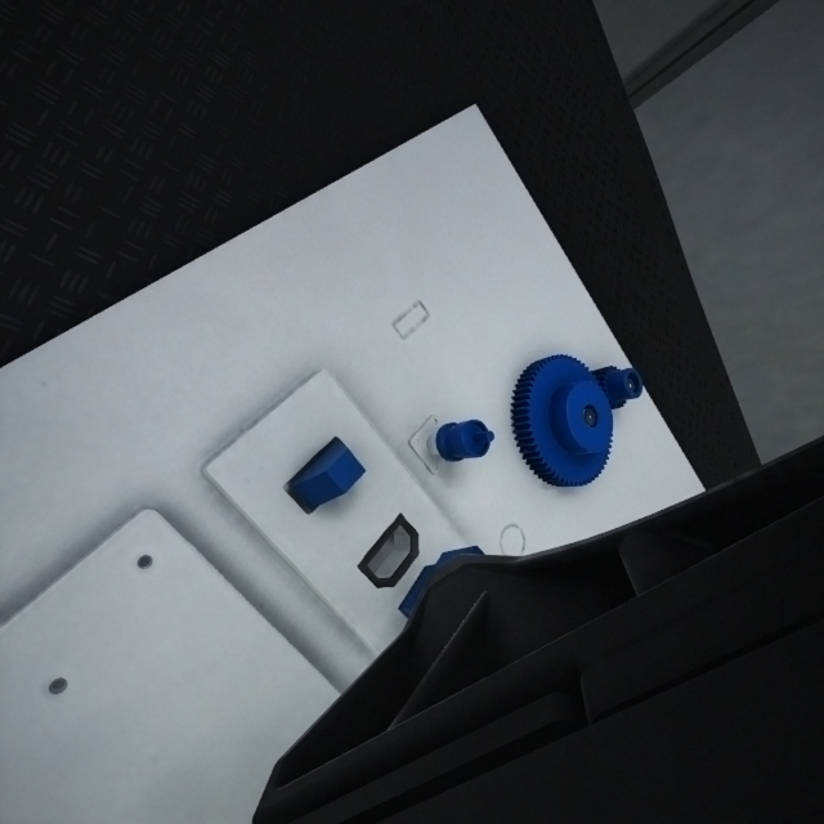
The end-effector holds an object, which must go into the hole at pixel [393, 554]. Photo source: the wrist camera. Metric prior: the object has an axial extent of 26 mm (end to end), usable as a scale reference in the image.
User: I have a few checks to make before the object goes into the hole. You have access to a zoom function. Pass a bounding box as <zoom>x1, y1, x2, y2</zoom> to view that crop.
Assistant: <zoom>260, 480, 480, 700</zoom>
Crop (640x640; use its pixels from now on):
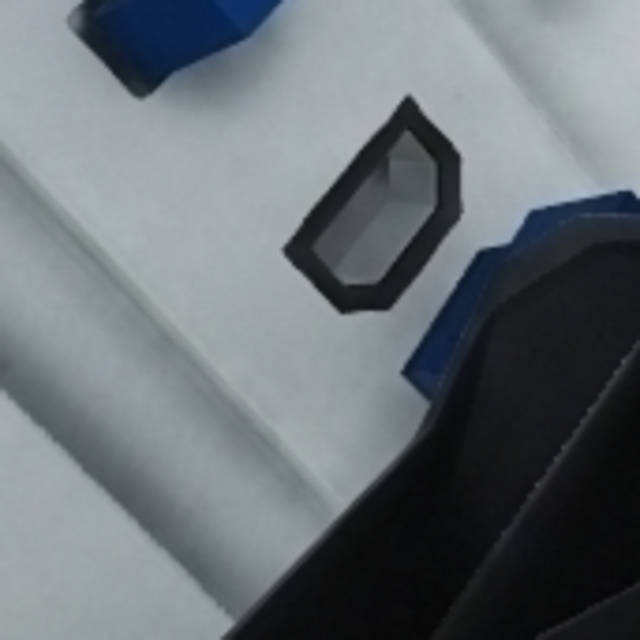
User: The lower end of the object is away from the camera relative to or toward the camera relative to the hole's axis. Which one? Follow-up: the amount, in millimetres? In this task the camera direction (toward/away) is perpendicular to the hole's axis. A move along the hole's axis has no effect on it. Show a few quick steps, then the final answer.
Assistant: Leading end at (465, 334), hole at (387, 215)
Gap along the axis ≈ 12.7 mm
Pushed straight in, it lands at (402, 317)
Its miss has a component of 34.8 px away from the camera
Scale that way ≈ 7.26 px/mm
Offset = 34.8 / 7.26 = 4.8 mm
Answer: away, 4.8 mm
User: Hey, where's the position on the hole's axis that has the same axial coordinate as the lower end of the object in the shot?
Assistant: (448, 224)
